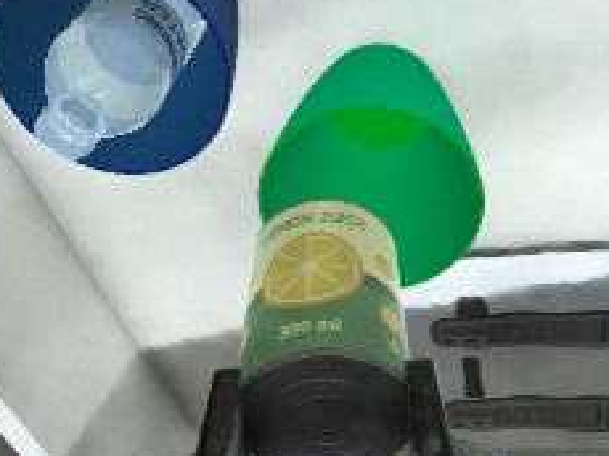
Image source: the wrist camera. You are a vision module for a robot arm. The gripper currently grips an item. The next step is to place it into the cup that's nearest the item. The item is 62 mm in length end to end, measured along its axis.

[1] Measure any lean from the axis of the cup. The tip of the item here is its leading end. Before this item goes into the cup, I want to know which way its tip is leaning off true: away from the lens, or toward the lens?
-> Away from the lens
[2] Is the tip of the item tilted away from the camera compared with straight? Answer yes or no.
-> yes
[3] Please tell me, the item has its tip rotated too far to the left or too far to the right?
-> Too far to the left.
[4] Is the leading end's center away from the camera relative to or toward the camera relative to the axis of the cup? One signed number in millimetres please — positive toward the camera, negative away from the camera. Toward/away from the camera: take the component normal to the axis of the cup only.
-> +8
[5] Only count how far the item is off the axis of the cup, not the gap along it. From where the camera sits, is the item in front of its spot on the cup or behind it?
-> in front
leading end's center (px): (324, 254)
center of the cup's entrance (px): (370, 207)
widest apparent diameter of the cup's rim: 219 px
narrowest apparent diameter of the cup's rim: 177 px
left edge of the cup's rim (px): (261, 193)
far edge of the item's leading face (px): (319, 307)
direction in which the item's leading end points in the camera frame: [-0.02, -0.56, 0.83]
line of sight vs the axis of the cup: 36°
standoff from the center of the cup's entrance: 37 mm
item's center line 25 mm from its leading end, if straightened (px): (315, 313)
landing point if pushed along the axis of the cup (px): (335, 184)
